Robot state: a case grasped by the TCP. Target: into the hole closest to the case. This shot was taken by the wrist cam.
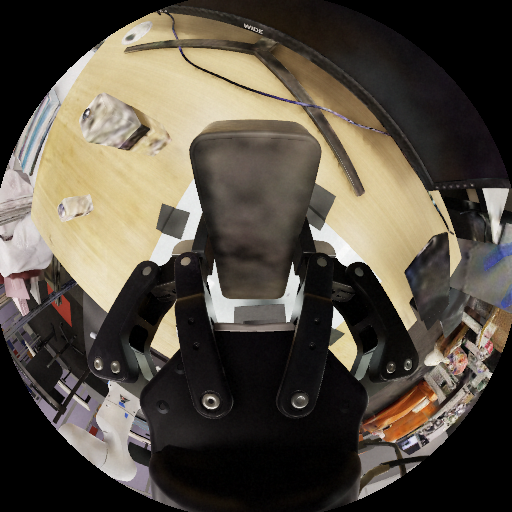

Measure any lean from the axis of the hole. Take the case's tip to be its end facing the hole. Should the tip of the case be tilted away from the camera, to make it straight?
No
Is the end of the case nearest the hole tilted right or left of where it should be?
left
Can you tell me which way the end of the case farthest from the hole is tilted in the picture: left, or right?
Right
